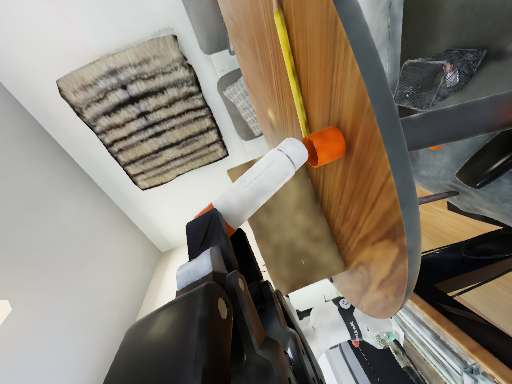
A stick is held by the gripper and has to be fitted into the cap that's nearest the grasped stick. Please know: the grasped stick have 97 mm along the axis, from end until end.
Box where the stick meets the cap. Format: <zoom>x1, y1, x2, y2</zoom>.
<zoom>170, 60, 350, 240</zoom>
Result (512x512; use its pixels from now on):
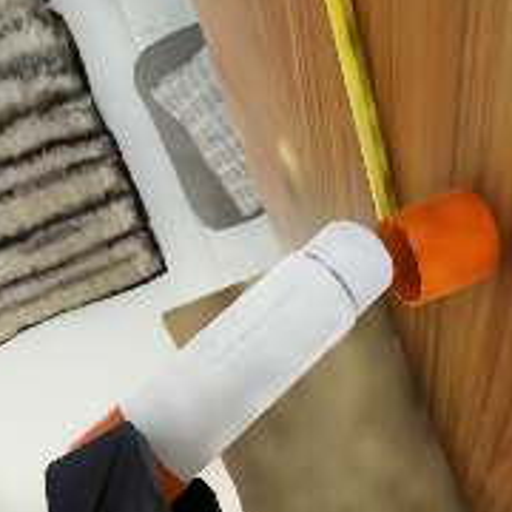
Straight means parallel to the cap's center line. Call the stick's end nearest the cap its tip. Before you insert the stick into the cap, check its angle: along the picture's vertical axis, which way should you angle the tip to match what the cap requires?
Down
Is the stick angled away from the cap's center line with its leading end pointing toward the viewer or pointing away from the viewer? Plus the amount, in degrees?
13° away
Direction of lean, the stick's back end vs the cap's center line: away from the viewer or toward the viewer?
Toward
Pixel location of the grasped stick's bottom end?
[363, 251]
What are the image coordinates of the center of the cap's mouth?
[398, 262]
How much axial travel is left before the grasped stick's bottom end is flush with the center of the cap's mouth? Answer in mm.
9 mm
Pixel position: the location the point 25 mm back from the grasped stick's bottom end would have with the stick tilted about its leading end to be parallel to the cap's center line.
[283, 284]
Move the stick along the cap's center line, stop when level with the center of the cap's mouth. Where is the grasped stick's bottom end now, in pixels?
[392, 239]
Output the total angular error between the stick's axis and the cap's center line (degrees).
24
